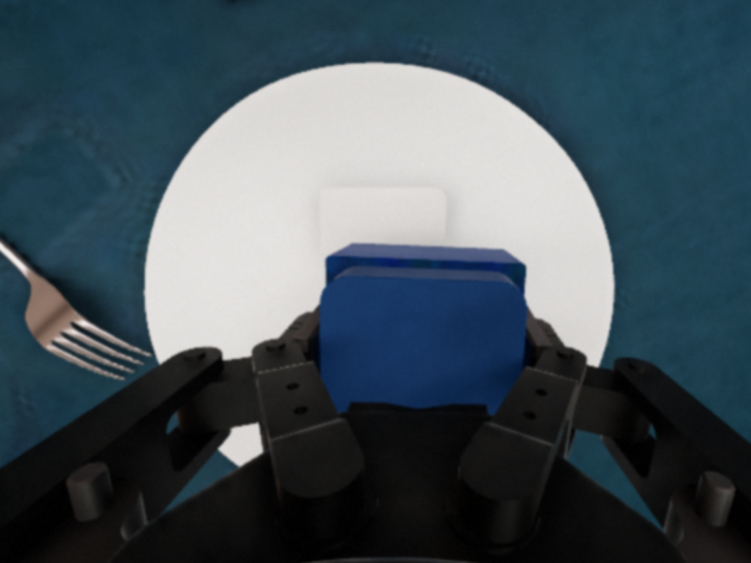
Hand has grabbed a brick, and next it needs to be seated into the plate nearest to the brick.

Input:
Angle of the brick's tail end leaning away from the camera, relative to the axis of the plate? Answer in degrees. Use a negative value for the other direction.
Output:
0
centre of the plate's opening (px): (385, 311)
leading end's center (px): (426, 320)
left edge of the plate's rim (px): (152, 262)
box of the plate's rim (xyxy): [152, 73, 606, 505]
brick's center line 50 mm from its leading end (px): (422, 371)
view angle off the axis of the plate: 18 degrees
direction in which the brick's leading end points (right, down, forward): [-0.03, -0.18, 0.98]
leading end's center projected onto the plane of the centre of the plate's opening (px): (426, 316)
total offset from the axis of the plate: 18.5 mm
